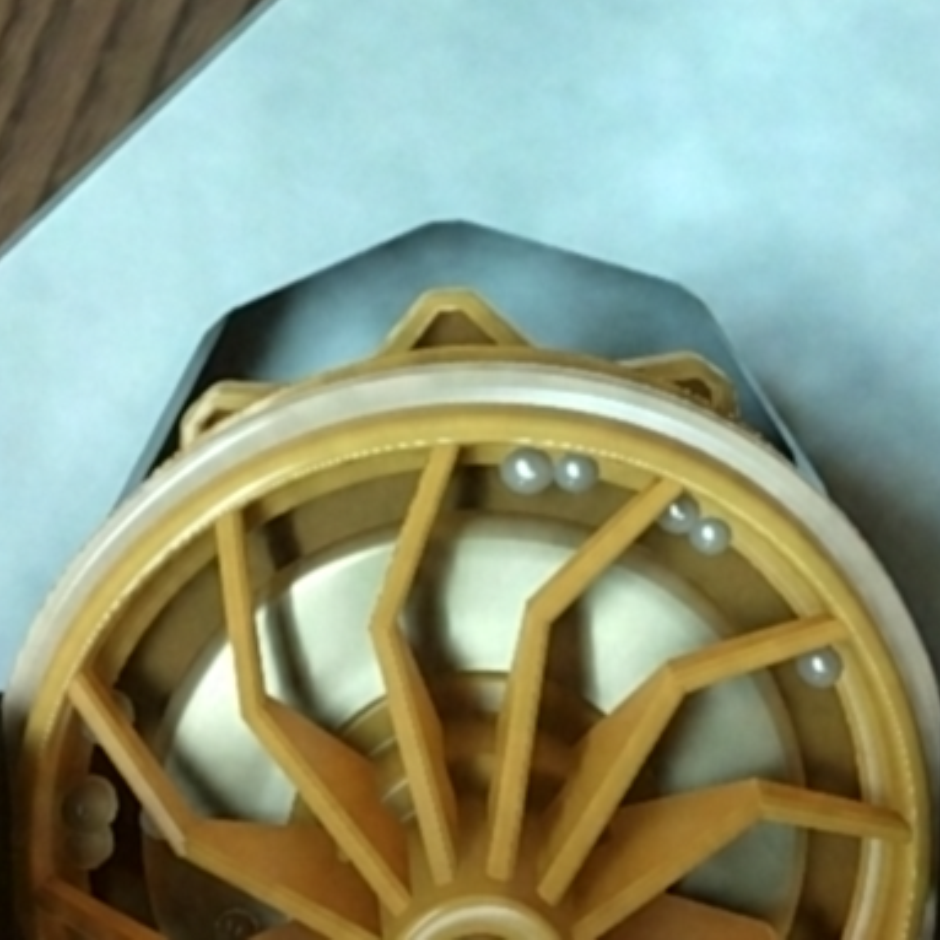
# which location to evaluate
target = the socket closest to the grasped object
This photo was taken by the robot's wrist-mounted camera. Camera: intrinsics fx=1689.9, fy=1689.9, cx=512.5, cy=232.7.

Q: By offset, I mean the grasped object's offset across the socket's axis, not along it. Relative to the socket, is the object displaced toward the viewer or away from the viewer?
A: Away from the viewer
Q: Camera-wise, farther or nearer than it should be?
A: Farther
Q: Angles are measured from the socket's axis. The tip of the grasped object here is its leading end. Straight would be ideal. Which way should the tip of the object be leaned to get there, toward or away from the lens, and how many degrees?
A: Away from the lens, 4°
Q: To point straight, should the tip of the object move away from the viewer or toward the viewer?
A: away
